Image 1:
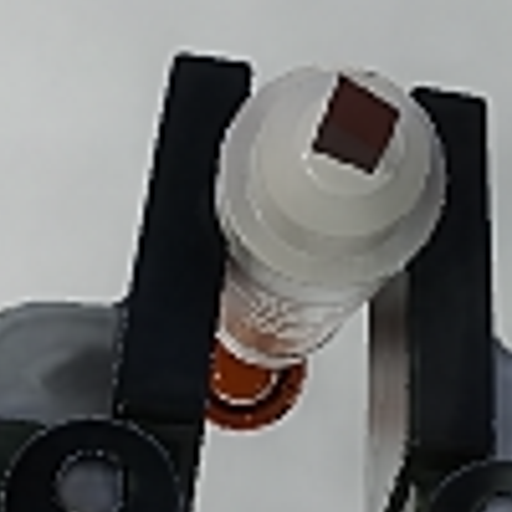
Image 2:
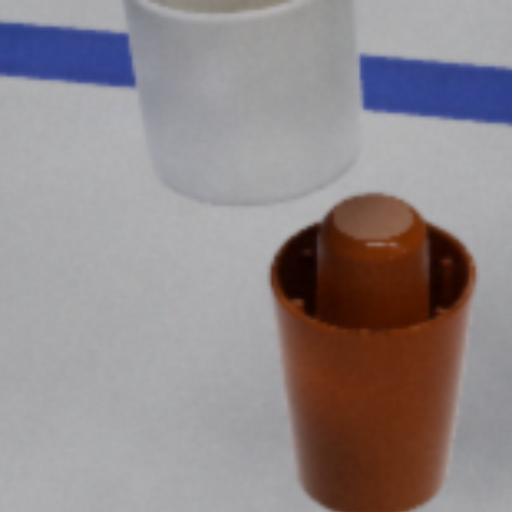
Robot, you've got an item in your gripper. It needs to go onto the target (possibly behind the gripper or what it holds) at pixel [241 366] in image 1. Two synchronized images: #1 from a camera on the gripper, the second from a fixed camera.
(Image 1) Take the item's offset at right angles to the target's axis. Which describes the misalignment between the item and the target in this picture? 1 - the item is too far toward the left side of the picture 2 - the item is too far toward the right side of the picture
2
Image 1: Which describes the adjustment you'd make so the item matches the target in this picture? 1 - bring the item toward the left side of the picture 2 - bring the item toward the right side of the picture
1
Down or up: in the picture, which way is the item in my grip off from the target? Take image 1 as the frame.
up
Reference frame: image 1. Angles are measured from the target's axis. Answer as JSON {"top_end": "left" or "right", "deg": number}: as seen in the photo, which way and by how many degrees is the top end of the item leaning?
{"top_end": "right", "deg": 1.9}
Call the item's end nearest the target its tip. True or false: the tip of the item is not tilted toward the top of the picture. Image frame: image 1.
True
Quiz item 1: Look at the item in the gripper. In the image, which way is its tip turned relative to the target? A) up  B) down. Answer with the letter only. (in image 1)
B
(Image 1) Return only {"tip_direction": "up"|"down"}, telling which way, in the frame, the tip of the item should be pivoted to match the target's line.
{"tip_direction": "up"}
